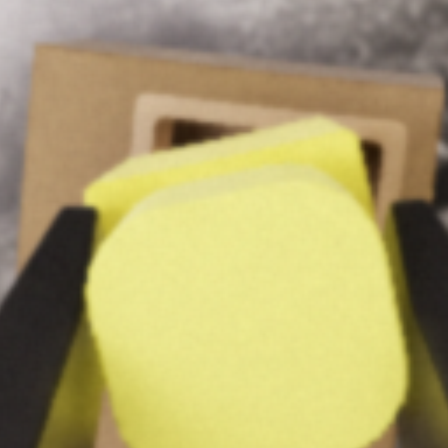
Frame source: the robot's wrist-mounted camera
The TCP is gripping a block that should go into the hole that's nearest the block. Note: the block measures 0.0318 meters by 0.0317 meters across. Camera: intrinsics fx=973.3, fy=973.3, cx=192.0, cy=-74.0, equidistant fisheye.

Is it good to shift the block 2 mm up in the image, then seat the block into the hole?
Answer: No. That move goes the wrong way. Swing the block's tail end 10° left and 4° down in the image, pivoting on its leading end. Roll it 19° clockwise, as seen from its tail end. Shift the block 2 mm down in the image. Then guide it straight in.

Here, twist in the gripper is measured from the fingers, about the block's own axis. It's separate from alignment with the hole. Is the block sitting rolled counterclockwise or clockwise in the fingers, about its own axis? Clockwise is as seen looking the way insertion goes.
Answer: counterclockwise
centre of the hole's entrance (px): (255, 241)
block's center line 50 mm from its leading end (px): (248, 318)
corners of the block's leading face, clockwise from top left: (122, 159), (327, 114), (371, 313), (167, 357)
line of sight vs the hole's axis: 17°
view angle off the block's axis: 9°
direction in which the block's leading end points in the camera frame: [0.05, 0.16, 0.99]
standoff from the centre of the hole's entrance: 6 mm
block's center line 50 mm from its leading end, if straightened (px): (160, 349)
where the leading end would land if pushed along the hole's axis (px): (254, 229)
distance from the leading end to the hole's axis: 2 mm
